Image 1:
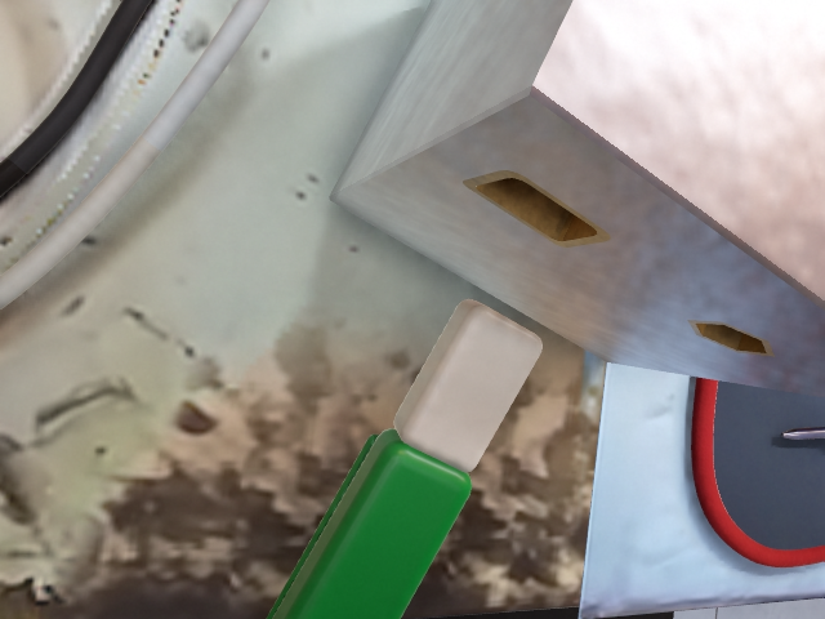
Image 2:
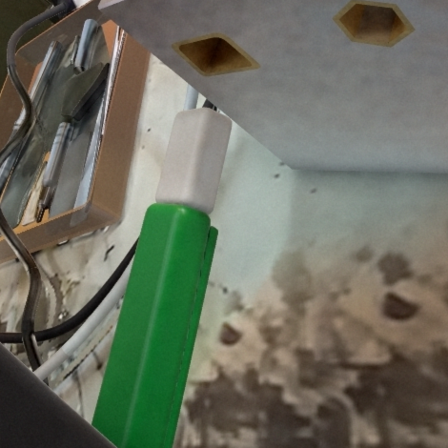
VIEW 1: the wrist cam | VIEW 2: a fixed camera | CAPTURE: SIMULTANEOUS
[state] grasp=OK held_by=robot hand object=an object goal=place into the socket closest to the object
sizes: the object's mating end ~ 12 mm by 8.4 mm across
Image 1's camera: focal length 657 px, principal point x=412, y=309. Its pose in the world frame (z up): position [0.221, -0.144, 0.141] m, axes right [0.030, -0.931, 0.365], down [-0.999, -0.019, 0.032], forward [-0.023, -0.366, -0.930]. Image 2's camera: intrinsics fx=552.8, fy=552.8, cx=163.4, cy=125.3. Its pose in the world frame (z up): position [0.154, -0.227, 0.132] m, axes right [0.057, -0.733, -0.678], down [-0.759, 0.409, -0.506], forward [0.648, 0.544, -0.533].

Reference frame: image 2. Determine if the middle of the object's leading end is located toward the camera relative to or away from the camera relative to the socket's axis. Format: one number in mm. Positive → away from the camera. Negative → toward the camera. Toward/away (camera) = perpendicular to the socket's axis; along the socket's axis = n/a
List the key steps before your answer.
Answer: Image 2: leading end at x=204, y=113, socket at x=213, y=55
Image 1: leading end at x=505, y=316, socket at x=537, y=210
Let g be the gap along the axis, d the offset away from image 2's camera, and s the offset to the right in image 2
s ≈ 2.6 mm
In image 2 it looks 9.9 mm out along the axis: 0.88 g + 0.48 d - 0.01 s = 9.9
In image 1 it looks 1.7 mm across the axis (right is positive): -0.98 d + 0.19 s = 1.7
Solving: g = 12.0 mm, d = -1.2 mm
Answer: -1.2
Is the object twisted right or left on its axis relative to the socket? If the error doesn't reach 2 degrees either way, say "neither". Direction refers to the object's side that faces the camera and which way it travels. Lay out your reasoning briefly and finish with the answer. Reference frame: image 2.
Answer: Across its leading end, its midline runs from x=190, y=107 to x=219, y=120
Matched to the socket, that would run from x=191, y=106 to x=217, y=120
So it's rolled about 5° left
Answer: Left
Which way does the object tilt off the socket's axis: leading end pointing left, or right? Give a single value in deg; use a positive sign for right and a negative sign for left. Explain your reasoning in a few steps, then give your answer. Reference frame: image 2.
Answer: Leading end at x=204, y=113
50 mm back along its center line: x=134, y=416
If it were straight, that would be at x=85, y=407
The difference has a component of 50.3 px right
At about 6.7 px/mm, that's 50.3 / 6.7 = 7.5 mm
Its rear end leans asin(7.5 / 50) = 9° that way, so its leading end points left
Answer: -9
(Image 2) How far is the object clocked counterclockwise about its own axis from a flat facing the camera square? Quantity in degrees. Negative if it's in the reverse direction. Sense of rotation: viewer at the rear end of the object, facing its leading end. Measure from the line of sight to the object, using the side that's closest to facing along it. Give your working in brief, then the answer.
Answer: Across its leading end, its midline runs from x=190, y=107 to x=219, y=120
Square to the camera, that would run from x=186, y=109 to x=223, y=118
So it's rolled about 36° clockwise
Answer: -36
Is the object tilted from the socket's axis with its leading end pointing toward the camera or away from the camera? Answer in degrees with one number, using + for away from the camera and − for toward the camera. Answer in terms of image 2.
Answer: -6
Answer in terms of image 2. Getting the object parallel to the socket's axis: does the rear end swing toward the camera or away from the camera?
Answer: Toward
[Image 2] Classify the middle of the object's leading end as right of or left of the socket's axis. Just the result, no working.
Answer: Right
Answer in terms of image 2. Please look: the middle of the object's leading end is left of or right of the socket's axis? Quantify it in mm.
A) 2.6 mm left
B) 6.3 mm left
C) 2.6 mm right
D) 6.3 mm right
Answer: C
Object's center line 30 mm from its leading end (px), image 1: x=374, y=546
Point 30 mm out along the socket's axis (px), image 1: x=421, y=459
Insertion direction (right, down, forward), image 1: [0.43, -0.89, 0.14]
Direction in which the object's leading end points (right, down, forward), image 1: [0.49, -0.87, -0.04]
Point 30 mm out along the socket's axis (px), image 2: x=152, y=202
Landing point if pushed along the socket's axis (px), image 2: x=227, y=58
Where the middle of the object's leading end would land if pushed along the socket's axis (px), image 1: x=548, y=223
